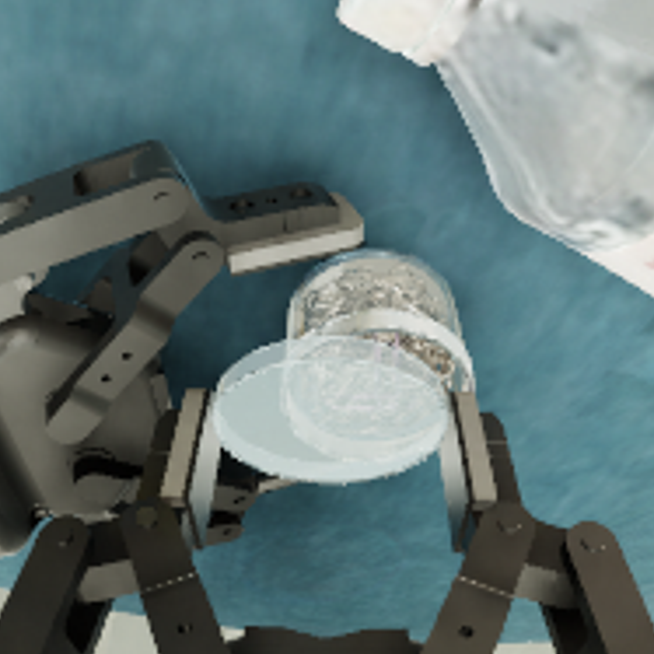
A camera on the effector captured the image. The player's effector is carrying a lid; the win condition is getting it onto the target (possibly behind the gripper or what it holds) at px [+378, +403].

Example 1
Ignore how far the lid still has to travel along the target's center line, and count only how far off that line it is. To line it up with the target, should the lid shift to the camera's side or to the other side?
the other side

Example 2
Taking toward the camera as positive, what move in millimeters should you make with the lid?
-12.0 mm

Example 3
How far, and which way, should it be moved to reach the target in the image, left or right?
13.4 mm right

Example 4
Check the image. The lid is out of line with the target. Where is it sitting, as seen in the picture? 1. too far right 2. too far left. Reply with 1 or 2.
2

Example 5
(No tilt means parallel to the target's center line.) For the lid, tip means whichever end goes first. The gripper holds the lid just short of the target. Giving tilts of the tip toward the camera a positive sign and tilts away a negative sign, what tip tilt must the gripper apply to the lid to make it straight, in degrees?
-10°

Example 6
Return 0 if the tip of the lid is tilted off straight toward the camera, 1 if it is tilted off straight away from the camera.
0

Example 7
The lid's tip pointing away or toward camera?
toward
